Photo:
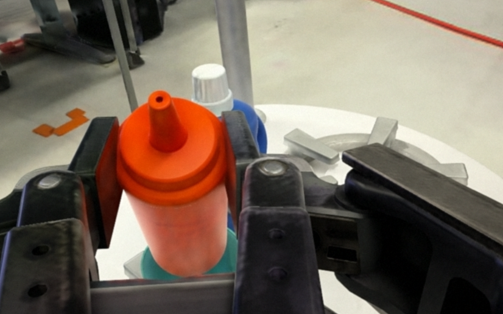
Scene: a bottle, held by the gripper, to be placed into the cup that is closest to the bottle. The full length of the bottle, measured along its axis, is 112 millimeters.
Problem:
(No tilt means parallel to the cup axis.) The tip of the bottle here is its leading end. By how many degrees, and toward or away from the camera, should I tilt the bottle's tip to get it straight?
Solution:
27 degrees, toward the camera.
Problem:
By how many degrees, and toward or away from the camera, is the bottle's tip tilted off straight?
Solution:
27 degrees, away from the camera.
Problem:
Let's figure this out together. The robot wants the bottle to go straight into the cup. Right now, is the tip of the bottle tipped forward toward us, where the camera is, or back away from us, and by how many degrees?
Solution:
Back away from us, 27 degrees.
